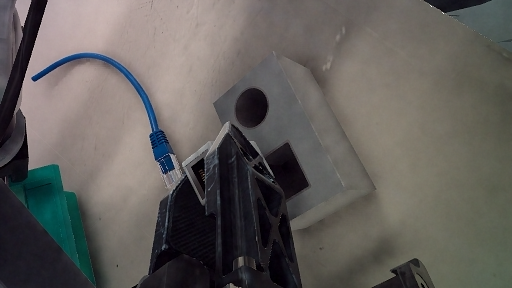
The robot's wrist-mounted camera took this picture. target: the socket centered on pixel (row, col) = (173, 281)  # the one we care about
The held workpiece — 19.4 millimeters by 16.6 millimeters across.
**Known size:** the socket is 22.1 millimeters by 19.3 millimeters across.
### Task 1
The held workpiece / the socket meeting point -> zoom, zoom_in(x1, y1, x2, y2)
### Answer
zoom_in(190, 110, 350, 270)
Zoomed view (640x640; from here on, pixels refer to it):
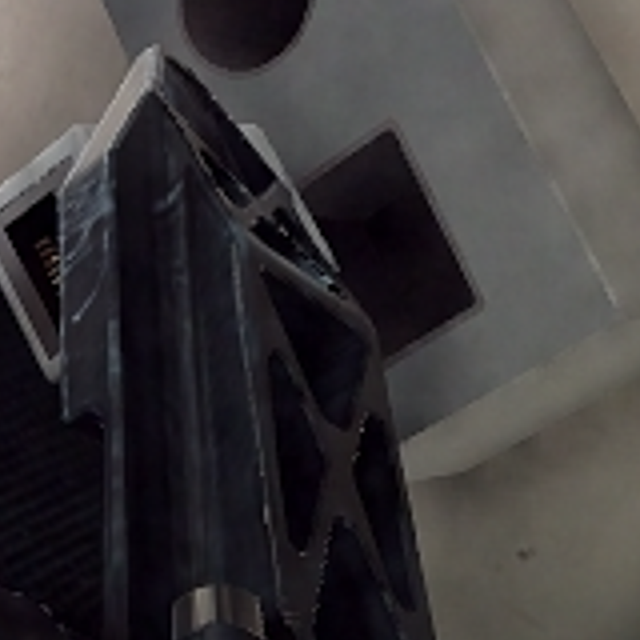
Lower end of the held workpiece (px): [247, 233]
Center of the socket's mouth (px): [367, 255]
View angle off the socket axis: 32°
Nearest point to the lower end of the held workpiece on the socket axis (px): [346, 254]
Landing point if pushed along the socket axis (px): [269, 234]
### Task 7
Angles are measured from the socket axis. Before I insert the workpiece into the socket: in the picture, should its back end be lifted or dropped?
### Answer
Lifted
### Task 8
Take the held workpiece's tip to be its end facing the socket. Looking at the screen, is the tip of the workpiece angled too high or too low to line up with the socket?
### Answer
Too high
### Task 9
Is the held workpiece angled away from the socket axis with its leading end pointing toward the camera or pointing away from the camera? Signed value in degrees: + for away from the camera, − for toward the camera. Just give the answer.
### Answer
+6
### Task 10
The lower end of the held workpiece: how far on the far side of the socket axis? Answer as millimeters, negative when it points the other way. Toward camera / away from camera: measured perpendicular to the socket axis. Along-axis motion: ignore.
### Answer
+13.5
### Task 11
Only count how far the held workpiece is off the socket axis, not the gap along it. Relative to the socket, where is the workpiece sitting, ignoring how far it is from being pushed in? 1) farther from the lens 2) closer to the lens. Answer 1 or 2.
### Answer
1
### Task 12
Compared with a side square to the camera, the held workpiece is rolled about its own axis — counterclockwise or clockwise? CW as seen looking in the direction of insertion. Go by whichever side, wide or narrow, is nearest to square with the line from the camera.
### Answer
Counterclockwise
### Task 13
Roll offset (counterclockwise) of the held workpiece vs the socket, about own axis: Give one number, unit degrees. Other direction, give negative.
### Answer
+1
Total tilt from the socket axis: 8°
